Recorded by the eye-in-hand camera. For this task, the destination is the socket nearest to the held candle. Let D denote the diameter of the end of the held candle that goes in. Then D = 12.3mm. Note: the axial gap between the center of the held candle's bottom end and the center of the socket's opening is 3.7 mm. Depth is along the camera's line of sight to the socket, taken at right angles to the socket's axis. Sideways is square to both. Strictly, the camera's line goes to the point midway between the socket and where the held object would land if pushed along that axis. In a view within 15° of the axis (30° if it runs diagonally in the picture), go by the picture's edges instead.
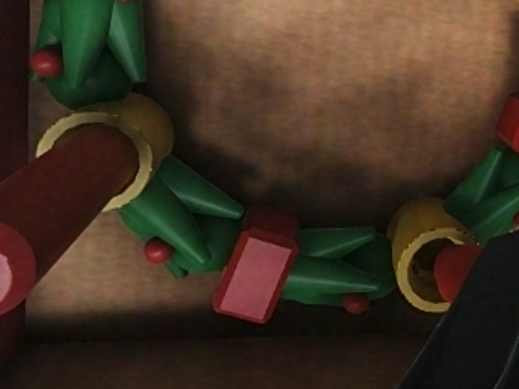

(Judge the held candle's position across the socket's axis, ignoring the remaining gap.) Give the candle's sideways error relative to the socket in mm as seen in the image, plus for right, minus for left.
+3.4 mm
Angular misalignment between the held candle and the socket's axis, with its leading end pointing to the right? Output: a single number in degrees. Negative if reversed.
-11
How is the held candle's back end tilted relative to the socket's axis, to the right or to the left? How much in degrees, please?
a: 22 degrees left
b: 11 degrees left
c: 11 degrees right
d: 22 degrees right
c
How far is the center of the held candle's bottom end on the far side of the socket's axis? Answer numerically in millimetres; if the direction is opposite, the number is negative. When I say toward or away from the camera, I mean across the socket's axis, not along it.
-1.4
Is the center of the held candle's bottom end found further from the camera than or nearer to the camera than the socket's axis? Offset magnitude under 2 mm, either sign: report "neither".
neither
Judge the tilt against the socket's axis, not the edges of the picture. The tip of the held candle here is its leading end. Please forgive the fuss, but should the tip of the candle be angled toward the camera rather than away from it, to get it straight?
Yes
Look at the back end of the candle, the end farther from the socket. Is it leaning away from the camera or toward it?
Toward it
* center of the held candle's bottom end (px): (454, 265)
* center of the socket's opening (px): (441, 270)
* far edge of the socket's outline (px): (455, 299)
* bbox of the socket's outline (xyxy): [407, 237, 475, 303]
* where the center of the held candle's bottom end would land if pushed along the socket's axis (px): (451, 260)
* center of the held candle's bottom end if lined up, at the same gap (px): (444, 276)
